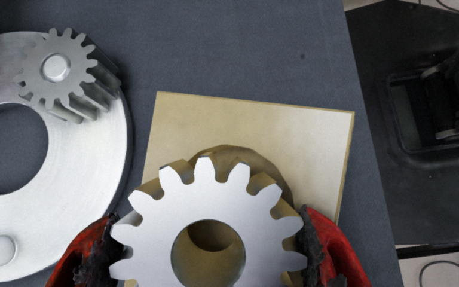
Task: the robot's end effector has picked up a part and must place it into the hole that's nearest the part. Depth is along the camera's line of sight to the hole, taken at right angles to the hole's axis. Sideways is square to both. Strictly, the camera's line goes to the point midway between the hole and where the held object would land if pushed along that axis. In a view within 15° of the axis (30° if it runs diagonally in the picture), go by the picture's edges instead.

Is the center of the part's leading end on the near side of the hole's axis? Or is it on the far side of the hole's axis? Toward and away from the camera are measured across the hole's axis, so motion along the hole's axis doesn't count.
far side

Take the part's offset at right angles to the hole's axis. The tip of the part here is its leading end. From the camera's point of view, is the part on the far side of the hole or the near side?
The far side

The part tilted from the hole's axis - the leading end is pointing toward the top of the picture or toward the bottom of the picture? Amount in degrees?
up, 12 deg

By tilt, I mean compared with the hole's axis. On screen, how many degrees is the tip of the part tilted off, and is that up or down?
12°, up

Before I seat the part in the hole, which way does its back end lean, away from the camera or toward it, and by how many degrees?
Toward the camera, by 19 degrees.

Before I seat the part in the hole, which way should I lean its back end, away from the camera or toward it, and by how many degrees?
Away from the camera, by 19 degrees.
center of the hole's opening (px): (226, 213)
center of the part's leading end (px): (213, 225)
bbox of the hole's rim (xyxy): [167, 144, 295, 285]
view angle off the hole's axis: 24 deg
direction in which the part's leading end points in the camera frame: [-0.01, 0.00, 1.00]
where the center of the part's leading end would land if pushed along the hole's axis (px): (224, 220)
